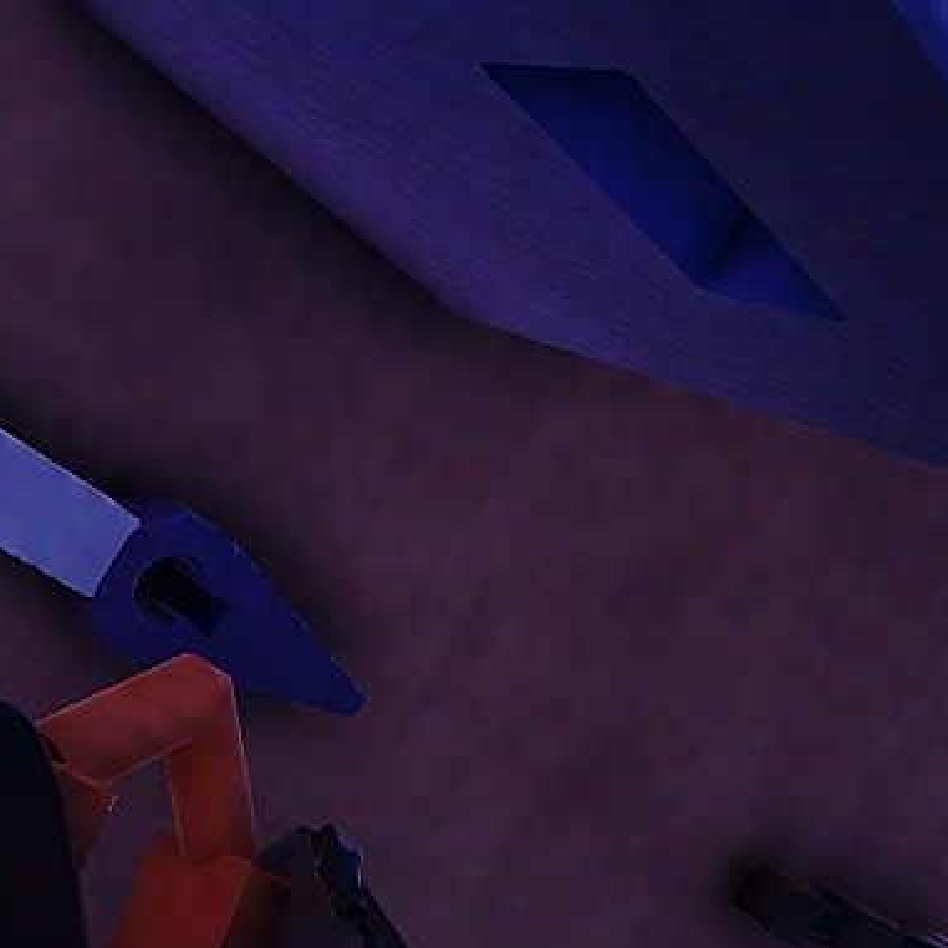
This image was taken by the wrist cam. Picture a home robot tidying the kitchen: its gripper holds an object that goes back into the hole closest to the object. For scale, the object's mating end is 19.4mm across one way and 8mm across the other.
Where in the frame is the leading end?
(206, 663)

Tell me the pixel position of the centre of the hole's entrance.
(669, 196)

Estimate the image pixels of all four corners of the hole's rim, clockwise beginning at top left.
(475, 61), (628, 70), (851, 324), (699, 288)

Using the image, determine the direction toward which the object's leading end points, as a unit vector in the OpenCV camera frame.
[0.39, -0.89, 0.24]

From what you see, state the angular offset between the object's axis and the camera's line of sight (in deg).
80 degrees

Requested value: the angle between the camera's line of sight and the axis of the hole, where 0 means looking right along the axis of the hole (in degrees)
71 degrees

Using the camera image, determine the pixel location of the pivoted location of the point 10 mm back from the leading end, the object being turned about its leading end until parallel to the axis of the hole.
(114, 815)

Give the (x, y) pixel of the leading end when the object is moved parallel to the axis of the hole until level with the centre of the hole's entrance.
(539, 117)

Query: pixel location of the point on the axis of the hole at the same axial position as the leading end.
(332, 739)

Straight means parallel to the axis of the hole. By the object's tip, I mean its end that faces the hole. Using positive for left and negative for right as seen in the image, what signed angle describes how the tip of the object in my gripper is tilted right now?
8°

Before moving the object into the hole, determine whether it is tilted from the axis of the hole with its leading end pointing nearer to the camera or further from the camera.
further

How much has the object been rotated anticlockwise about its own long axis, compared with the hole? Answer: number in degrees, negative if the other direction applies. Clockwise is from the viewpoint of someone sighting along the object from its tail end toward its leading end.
-6

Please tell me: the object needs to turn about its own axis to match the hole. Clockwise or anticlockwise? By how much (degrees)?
anticlockwise, 6 degrees

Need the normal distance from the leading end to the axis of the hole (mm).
8.1 mm

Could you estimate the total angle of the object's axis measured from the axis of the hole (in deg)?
19 degrees
